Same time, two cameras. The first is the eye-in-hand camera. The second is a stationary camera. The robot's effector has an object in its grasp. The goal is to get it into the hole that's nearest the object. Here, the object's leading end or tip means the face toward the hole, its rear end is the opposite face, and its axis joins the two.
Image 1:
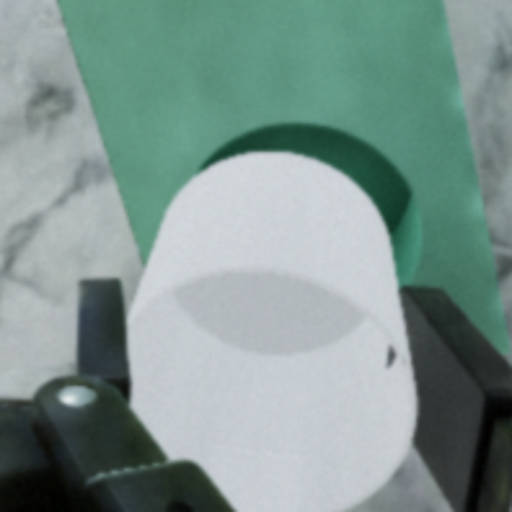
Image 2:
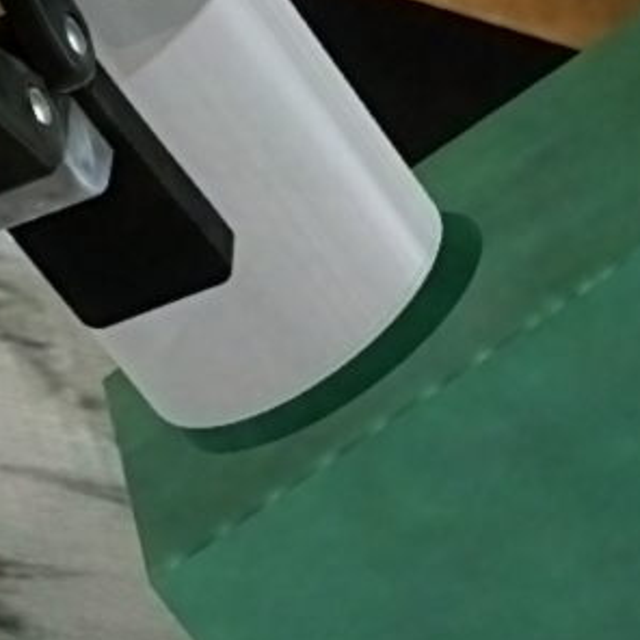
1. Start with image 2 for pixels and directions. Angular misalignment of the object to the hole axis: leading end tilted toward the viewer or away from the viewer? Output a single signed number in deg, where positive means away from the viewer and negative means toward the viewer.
2
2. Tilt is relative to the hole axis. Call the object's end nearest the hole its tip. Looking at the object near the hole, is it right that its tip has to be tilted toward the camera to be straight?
Yes
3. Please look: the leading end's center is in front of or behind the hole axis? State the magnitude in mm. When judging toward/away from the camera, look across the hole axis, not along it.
5.7 mm behind
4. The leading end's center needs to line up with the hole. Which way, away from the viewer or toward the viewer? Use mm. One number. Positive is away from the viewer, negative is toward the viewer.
-5.7
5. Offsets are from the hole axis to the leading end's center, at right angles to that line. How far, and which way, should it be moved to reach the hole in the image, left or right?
1.9 mm right
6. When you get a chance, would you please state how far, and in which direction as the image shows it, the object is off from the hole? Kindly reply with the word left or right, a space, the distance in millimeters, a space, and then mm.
left 1.9 mm
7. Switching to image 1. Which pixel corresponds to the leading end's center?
(271, 256)
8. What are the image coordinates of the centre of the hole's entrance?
(297, 236)
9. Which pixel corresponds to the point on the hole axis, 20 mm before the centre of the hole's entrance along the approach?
(292, 285)
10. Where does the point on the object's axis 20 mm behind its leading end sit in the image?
(267, 307)
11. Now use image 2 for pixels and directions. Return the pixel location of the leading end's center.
(299, 314)
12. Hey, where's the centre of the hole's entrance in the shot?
(330, 331)
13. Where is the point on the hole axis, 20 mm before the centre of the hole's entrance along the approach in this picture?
(244, 216)
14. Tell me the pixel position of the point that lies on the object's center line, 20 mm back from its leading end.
(215, 201)
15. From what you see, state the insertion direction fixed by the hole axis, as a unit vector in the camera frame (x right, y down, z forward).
[0.57, 0.74, 0.35]
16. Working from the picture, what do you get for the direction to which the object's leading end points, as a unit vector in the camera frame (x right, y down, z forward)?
[0.56, 0.74, 0.37]
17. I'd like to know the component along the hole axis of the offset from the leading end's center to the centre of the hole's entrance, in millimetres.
2.1
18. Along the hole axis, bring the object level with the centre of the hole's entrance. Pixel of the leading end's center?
(308, 326)
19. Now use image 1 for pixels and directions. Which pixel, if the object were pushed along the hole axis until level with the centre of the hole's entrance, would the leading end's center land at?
(272, 252)
